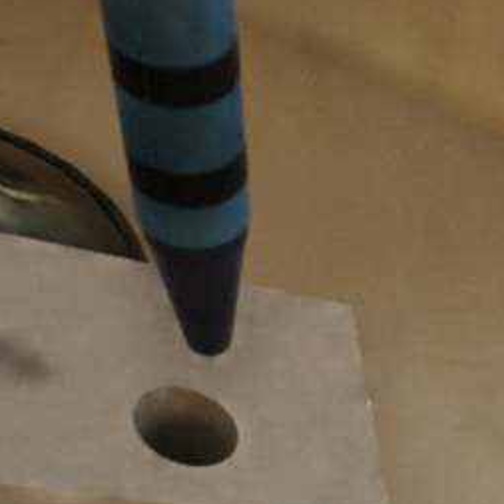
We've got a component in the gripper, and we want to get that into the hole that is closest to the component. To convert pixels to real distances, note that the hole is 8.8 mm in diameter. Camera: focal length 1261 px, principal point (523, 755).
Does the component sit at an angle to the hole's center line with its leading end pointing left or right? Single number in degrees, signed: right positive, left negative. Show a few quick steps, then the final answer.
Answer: Leading end at (209, 343)
20 mm back along its center line: (181, 109)
If it were straight, that would be at (276, 117)
The difference has a component of 93.8 px left
At about 16.54 px/mm, that's 93.8 / 16.54 = 5.7 mm
Its rear end leans asin(5.7 / 20) = 17° that way, so its leading end points right
So: 17

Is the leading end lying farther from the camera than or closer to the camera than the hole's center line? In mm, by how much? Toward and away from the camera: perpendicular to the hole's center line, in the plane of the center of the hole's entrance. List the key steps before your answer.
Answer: Leading end at (209, 343), hole at (186, 426)
Gap along the axis ≈ 9.6 mm
Pushed straight in, it lands at (184, 428)
Its miss has a component of 3.0 px closer to the camera
Scale that way ≈ 8.47 px/mm
Offset = 3.0 / 8.47 = 0.4 mm
So: 0.4 mm closer

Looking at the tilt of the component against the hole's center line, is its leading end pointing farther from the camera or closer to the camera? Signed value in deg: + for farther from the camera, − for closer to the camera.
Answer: 6
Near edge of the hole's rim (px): (175, 462)
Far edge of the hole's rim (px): (196, 391)
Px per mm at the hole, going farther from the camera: 8.5
